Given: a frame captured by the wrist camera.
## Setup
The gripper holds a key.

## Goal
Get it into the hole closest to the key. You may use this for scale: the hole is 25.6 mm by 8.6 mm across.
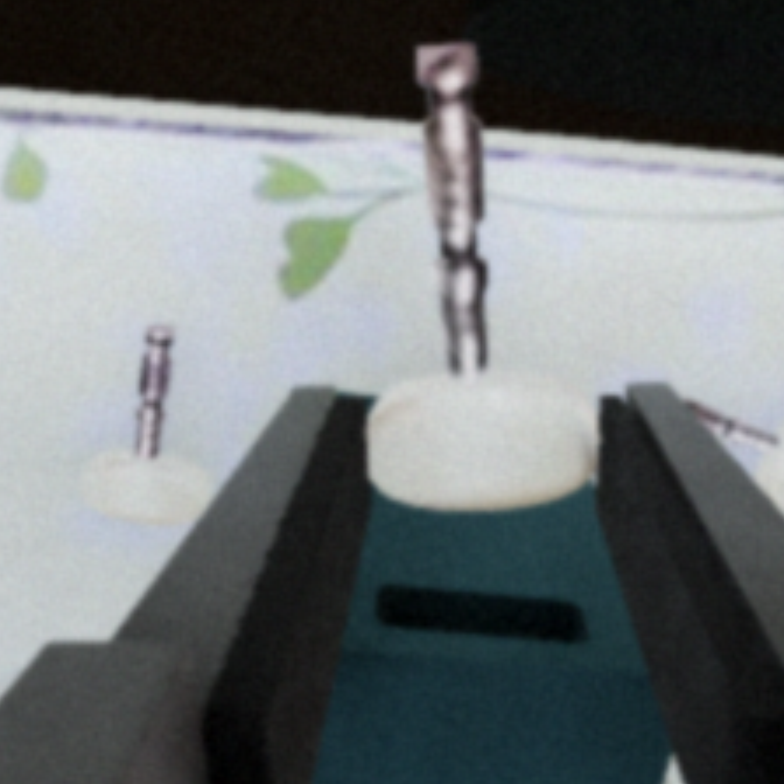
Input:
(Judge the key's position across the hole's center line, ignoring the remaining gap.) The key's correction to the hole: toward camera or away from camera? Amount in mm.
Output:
Away from camera, 8.2 mm.

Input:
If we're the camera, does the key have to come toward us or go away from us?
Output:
away from us

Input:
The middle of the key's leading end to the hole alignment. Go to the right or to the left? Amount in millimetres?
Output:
1.8 mm right

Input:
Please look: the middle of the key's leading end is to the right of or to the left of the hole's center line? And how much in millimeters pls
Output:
1.8 mm left

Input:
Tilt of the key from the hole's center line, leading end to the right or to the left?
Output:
right

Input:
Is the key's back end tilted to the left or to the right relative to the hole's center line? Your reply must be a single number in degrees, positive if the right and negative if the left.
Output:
-12

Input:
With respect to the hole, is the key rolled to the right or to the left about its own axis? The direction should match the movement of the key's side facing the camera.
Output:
left

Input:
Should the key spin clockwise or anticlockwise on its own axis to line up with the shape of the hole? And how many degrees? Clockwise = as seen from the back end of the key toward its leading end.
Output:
5° anticlockwise

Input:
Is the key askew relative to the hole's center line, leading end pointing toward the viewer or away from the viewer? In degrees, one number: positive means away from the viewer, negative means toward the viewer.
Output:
3

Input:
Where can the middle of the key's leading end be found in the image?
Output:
(486, 500)

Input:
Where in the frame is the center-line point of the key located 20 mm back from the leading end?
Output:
(474, 314)

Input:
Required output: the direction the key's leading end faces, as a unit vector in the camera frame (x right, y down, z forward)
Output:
[0.07, 0.94, 0.34]

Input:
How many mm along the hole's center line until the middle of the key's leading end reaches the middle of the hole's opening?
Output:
18.9 mm

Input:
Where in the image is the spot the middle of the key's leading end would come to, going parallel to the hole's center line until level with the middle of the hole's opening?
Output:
(459, 651)

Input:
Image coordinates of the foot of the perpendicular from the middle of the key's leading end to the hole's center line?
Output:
(509, 471)

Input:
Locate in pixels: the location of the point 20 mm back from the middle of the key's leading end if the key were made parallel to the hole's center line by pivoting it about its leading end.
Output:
(519, 315)

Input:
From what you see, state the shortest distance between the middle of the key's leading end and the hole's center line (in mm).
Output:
8.4
